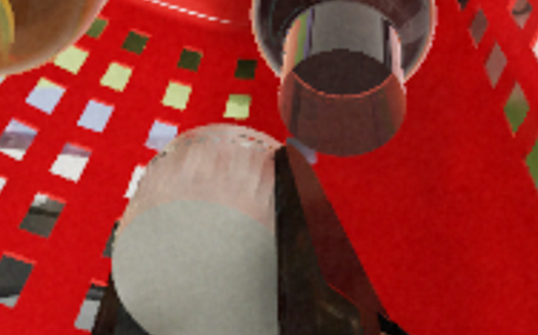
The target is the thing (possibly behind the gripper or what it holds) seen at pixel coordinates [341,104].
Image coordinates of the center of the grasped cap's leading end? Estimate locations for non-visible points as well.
(231, 197)

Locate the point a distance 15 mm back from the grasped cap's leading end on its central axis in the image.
(212, 255)

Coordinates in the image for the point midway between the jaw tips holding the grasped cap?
(213, 187)

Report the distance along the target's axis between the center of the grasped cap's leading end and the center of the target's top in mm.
14.2 mm

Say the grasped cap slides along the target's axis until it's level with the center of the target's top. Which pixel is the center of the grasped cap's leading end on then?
(241, 148)

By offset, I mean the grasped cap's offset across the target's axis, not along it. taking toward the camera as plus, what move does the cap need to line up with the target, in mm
+13.4 mm

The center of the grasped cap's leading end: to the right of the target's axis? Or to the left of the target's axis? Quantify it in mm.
left, 18.6 mm

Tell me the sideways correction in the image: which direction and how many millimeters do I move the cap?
Right, 18.6 mm

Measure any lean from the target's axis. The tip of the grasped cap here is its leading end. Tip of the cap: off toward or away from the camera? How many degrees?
Away, 4°

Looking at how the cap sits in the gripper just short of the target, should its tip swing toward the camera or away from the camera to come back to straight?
Its tip should swing 4° toward the camera.

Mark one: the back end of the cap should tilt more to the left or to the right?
right

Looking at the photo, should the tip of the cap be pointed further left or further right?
It should be pointed further left.
